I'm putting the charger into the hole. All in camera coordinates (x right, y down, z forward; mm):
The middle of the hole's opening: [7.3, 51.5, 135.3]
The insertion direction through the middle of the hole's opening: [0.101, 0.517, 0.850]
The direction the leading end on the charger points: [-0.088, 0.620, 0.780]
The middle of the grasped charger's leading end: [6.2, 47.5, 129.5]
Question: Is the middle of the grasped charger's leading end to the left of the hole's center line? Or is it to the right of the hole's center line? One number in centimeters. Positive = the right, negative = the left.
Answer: 0.0

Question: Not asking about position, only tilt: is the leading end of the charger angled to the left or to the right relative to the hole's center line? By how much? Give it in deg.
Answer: left, 11 deg

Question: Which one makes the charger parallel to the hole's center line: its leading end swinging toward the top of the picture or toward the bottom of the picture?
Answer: up

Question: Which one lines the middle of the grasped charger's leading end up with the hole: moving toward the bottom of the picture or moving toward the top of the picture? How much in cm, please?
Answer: 0.0 cm
